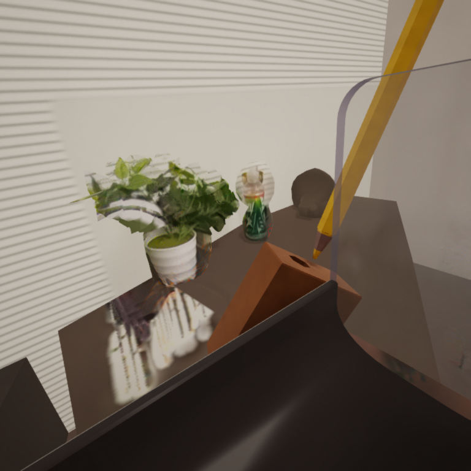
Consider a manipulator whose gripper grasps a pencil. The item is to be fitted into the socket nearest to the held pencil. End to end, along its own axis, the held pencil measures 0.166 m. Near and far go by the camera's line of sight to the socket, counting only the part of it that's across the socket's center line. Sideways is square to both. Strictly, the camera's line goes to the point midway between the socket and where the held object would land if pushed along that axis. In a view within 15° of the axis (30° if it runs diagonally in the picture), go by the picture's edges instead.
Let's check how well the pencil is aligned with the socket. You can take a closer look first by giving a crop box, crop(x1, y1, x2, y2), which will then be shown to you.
crop(260, 210, 360, 310)
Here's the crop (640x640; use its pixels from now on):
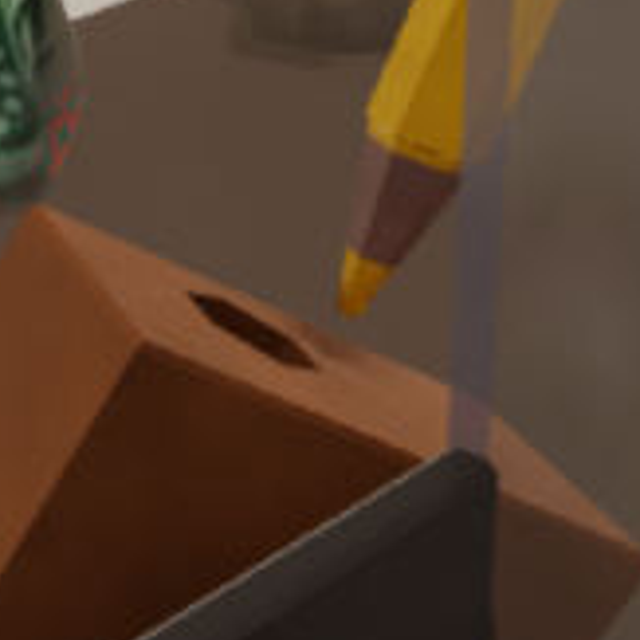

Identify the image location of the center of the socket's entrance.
[252, 331]

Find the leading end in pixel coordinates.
[346, 313]

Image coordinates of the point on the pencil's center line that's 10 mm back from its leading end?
[412, 167]

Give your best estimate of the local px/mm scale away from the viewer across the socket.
3.3

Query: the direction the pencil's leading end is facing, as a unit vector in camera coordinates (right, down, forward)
[-0.30, 0.90, 0.30]

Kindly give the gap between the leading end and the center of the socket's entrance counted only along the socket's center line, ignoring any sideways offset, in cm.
0.31 cm

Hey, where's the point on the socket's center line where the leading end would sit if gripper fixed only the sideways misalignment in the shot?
[279, 287]

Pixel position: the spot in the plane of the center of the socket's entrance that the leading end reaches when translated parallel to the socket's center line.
[320, 355]

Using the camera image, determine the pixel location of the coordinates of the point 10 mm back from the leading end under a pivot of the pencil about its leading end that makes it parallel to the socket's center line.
[434, 175]

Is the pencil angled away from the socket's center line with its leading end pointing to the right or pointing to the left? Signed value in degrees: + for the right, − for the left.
8

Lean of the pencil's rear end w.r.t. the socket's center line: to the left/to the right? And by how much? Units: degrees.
Left, 8 degrees

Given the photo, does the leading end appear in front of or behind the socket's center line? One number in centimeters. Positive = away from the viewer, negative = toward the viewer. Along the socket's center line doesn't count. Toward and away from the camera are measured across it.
0.44

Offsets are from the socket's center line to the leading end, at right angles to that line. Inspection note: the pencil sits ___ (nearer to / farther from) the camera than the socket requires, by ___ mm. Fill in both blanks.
Farther from, 4.4 mm

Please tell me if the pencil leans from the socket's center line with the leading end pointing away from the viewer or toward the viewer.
Away

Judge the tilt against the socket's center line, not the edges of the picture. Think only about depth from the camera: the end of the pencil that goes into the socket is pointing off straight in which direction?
Away from the camera
